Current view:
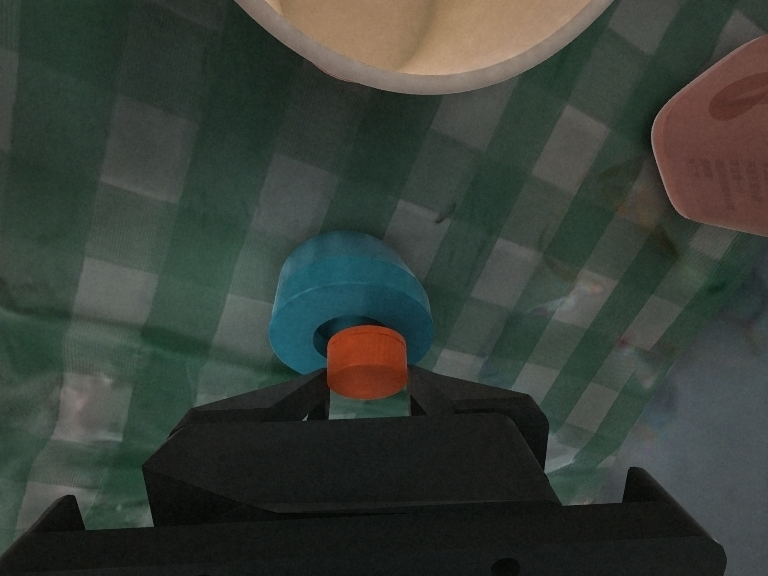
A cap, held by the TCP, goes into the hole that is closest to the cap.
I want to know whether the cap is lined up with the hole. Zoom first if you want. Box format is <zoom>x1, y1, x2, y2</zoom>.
<zoom>250, 270, 430, 450</zoom>
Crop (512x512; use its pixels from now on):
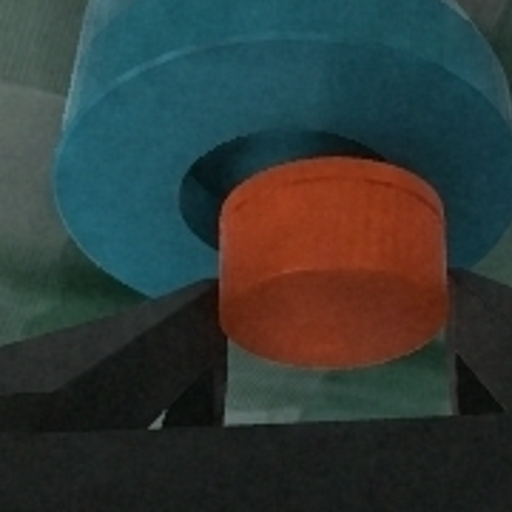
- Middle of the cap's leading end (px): (332, 220)
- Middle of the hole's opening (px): (292, 203)
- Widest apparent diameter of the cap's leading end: 223 px
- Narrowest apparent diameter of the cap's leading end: 116 px
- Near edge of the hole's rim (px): (290, 129)
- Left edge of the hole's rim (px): (178, 205)
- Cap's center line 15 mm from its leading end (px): (334, 314)
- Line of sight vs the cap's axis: 59°
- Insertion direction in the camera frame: [-0.05, -0.70, 0.71]
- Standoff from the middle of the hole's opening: 3.7 mm
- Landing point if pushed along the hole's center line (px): (332, 200)
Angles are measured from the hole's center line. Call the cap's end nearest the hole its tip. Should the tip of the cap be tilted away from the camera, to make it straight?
Yes
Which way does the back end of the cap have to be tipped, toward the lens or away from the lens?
Toward the lens
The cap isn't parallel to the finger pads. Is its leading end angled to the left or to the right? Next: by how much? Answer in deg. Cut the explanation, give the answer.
0°
